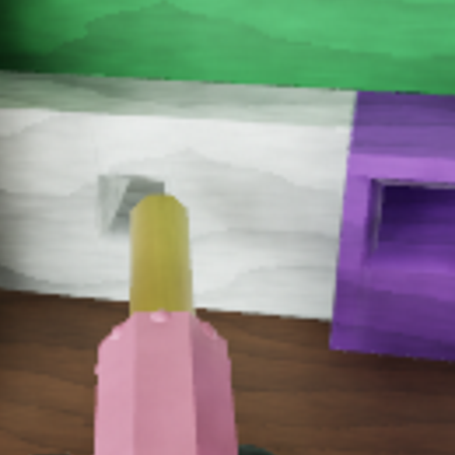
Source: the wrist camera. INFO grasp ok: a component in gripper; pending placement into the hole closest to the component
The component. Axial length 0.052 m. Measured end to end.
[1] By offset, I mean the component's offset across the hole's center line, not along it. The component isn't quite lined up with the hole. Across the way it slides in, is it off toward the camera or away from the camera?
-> toward
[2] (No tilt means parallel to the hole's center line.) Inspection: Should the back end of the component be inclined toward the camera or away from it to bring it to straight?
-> The back end should be inclined 5° away from the camera.
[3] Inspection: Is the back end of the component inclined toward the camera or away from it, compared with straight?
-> The back end is inclined 5° toward the camera.
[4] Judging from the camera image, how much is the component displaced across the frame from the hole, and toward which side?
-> 2.5 mm toward the right
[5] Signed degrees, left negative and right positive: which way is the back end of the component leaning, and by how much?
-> +10°
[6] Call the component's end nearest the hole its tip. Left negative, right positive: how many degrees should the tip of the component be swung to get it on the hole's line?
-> 10°
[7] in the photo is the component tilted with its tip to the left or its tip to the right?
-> left
